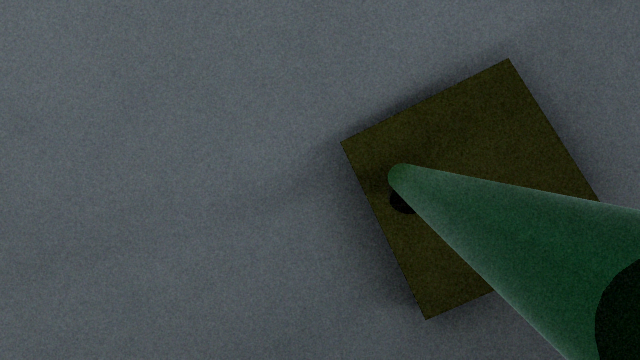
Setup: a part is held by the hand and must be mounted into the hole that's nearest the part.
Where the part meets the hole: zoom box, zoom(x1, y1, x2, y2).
zoom(340, 120, 460, 240)
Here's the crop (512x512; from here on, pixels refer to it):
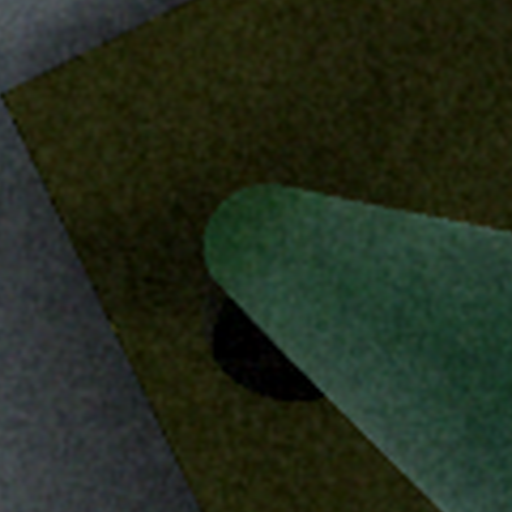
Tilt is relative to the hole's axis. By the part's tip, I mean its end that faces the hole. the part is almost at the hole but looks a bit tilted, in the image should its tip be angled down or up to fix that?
its tip should be angled down.
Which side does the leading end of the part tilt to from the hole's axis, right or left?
Left
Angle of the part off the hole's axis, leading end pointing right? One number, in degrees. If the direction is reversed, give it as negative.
-7.1
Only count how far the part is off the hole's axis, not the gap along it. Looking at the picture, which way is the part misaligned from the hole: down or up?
Up
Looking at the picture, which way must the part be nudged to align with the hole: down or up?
Down
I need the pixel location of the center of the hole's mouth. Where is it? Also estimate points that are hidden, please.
(299, 306)
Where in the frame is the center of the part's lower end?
(264, 242)
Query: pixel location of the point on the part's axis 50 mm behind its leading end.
(418, 313)
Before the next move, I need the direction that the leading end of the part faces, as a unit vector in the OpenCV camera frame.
[0.09, -0.06, 0.99]
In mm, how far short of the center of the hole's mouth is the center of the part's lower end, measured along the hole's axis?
Unclear from nearly end-on: about 0 to 11 mm. A side view would settle it.
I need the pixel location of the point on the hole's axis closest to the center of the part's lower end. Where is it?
(298, 294)
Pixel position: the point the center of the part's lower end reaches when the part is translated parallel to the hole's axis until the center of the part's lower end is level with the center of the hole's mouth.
(265, 256)
